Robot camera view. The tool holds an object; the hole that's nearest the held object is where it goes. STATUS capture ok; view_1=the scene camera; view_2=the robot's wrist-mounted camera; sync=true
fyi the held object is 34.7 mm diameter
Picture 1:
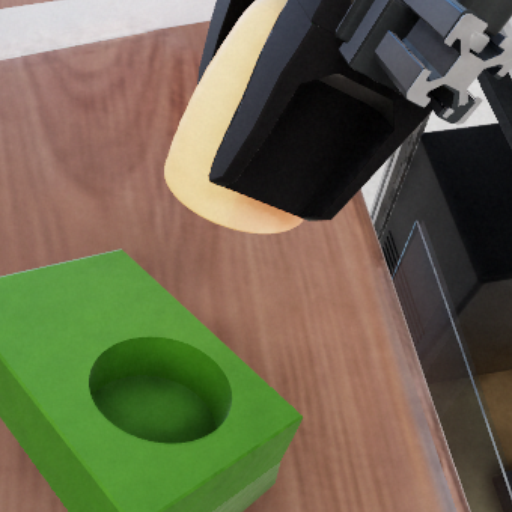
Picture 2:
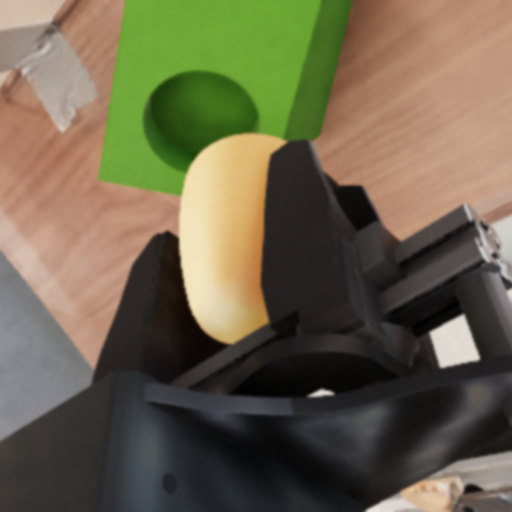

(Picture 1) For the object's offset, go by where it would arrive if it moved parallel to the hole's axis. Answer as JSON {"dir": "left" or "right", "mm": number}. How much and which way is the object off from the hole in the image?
{"dir": "right", "mm": 3}

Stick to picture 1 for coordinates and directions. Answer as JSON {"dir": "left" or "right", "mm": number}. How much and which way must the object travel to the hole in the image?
{"dir": "left", "mm": 3}

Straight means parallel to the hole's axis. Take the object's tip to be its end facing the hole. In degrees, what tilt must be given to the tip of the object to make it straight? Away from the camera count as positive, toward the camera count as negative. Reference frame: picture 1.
-7°

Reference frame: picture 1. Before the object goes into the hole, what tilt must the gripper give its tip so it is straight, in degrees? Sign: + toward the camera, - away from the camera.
+7°

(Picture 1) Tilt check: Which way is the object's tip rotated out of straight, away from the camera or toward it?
The tip is rotated 7° away from the camera.

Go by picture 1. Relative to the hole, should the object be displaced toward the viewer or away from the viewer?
Toward the viewer
